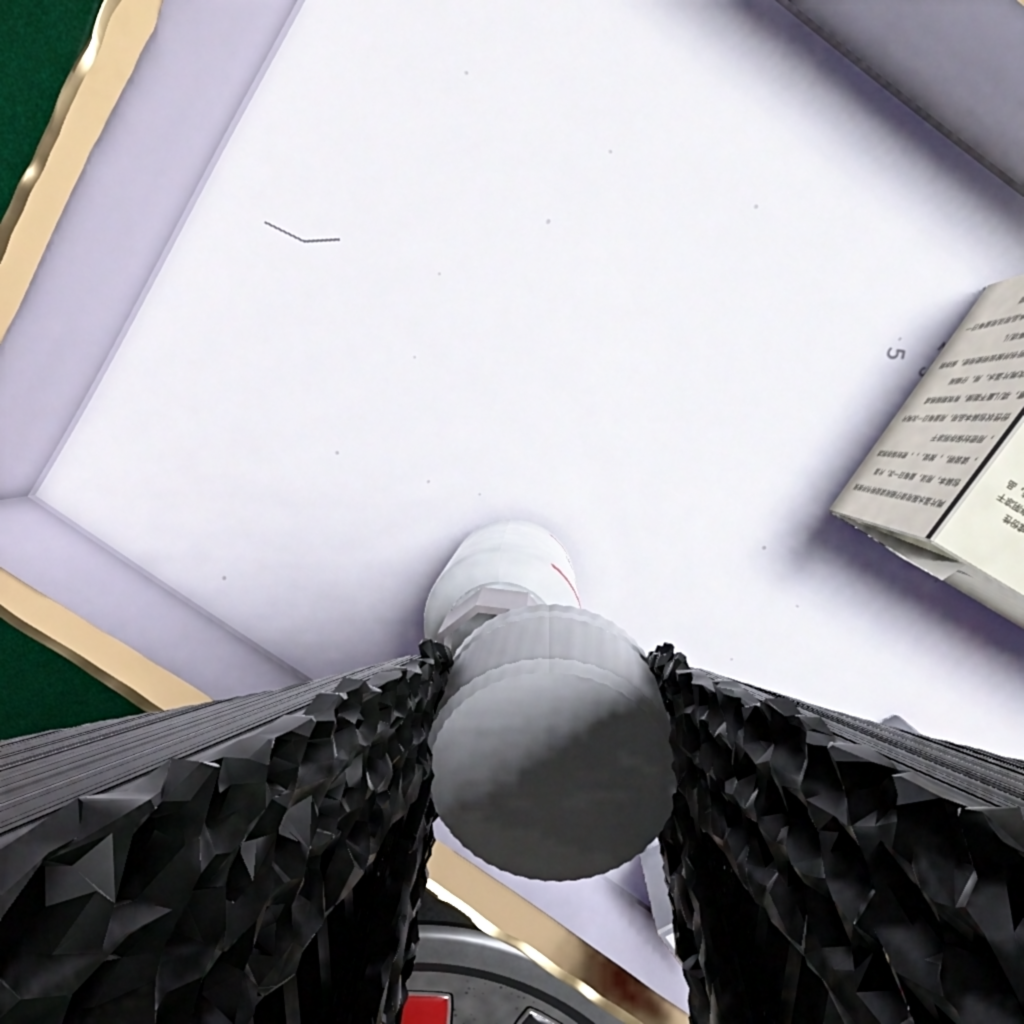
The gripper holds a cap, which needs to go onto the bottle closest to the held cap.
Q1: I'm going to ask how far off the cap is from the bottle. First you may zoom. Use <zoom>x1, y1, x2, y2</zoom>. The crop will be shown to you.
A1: <zoom>380, 360, 880, 860</zoom>
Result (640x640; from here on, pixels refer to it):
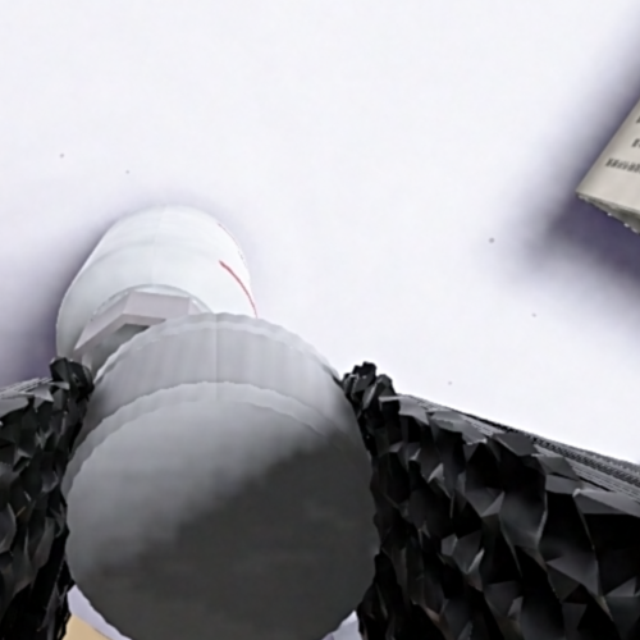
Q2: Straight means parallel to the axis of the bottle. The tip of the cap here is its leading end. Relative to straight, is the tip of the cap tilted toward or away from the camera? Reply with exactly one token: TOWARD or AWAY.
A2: TOWARD
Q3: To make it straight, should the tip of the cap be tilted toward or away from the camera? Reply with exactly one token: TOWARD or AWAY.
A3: AWAY
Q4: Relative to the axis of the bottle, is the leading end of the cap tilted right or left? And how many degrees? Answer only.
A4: 0°
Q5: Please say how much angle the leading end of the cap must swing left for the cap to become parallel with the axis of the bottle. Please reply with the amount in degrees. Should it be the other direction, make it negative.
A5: 0
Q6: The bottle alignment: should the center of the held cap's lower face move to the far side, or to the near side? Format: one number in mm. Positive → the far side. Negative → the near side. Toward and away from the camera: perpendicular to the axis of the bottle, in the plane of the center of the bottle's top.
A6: 8
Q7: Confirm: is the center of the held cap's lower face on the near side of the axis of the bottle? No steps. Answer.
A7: Yes
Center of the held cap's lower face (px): [217, 438]
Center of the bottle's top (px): [147, 391]
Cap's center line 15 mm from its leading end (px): [218, 538]
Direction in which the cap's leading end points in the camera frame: [0.07, -0.24, 0.97]
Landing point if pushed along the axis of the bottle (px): [215, 348]
